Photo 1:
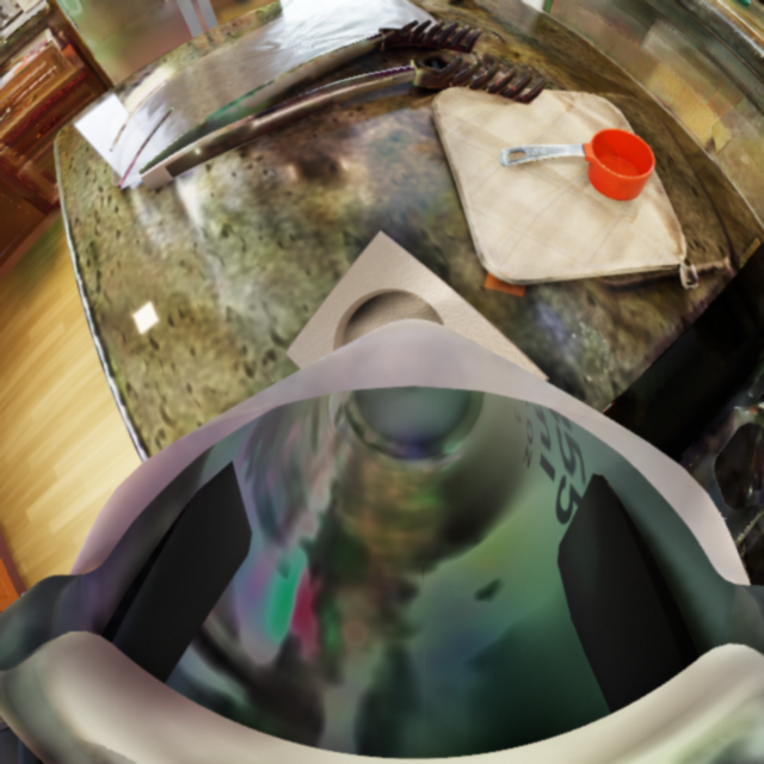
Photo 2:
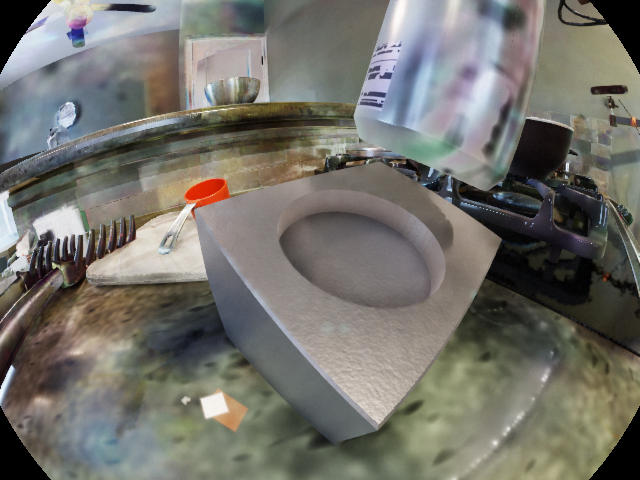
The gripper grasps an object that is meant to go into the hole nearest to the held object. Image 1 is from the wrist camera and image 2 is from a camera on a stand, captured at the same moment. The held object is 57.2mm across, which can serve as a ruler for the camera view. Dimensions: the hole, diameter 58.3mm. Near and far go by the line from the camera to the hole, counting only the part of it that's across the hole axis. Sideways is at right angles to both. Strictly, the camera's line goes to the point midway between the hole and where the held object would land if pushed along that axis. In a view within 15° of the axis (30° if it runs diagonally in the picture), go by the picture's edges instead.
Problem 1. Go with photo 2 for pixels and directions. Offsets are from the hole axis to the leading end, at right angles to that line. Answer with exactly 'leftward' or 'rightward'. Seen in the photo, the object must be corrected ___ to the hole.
leftward

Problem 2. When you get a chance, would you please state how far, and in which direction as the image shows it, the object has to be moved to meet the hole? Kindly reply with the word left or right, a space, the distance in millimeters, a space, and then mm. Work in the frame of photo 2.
left 9.5 mm

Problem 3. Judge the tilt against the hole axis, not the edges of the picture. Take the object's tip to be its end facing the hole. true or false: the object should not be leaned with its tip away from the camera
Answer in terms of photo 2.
false

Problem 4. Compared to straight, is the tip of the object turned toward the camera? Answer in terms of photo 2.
Yes

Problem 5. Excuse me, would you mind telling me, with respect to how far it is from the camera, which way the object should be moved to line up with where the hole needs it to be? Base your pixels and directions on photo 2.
Nearer the camera

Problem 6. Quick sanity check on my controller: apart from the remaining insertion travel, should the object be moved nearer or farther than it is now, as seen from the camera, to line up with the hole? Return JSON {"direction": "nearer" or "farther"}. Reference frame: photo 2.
{"direction": "nearer"}
